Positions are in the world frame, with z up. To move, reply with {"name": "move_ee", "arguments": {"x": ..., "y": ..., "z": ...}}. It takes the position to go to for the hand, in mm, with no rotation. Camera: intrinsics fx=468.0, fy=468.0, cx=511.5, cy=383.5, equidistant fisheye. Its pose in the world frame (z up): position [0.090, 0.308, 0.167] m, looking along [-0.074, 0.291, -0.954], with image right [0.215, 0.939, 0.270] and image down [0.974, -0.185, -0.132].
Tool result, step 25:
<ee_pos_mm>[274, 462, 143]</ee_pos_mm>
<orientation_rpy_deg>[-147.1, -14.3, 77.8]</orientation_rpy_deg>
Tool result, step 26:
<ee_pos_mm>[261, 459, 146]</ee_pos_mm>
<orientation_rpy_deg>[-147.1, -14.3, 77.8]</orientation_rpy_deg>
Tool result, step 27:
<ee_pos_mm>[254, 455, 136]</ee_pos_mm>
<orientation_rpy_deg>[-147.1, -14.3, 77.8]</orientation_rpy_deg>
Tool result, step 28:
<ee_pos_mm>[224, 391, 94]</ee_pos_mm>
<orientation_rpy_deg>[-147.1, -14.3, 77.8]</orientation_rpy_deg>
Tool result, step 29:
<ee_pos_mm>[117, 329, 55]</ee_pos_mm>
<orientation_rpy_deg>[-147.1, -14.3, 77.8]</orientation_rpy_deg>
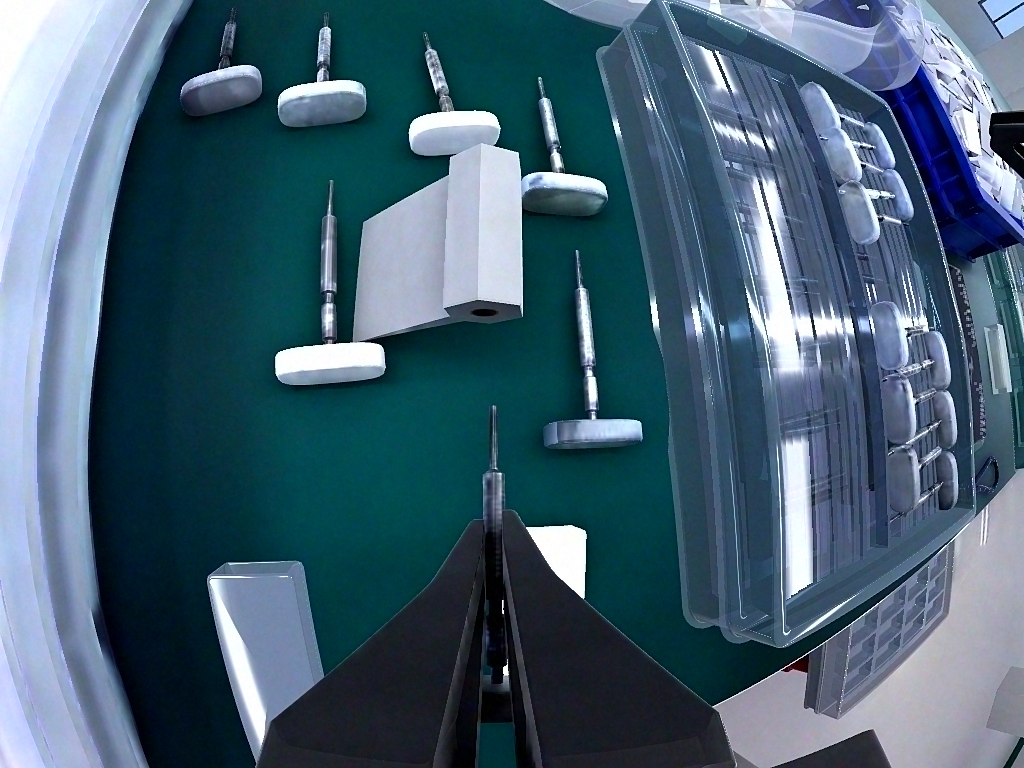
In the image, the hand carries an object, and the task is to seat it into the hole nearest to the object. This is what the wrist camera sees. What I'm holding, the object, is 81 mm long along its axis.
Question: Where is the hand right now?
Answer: [117, 329, 55]

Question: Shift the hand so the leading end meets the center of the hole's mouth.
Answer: {"name": "move_ee", "arguments": {"x": 92, "y": 331, "z": 57}}

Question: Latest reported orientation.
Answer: [-147.1, -14.3, 77.8]

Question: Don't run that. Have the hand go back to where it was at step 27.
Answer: {"name": "move_ee", "arguments": {"x": 254, "y": 455, "z": 136}}
